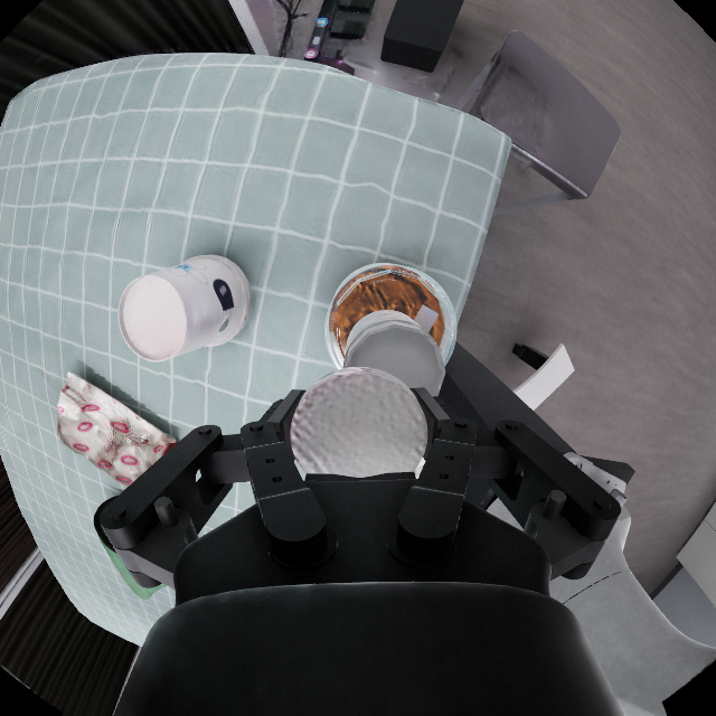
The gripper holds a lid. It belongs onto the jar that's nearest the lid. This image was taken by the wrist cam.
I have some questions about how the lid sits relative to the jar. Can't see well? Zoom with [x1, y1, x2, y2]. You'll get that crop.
[250, 260, 570, 580]
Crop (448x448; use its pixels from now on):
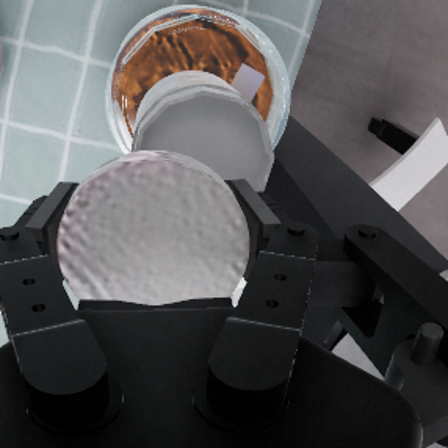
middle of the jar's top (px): [204, 161]
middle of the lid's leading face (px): [153, 237]
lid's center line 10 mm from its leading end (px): [153, 253]
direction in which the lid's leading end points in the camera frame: [-0.01, -0.22, 0.97]
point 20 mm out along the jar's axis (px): [213, 185]
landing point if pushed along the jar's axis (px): [151, 202]
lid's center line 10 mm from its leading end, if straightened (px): [153, 255]
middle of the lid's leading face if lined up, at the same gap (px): [215, 191]

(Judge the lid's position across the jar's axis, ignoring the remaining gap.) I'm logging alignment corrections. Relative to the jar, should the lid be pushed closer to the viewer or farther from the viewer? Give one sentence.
It should be pushed closer to the viewer.

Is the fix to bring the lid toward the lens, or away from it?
Toward the lens, 11.5 mm.

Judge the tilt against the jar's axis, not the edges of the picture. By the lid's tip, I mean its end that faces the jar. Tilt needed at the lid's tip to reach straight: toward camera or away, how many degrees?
Toward, 5°

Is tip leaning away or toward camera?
away
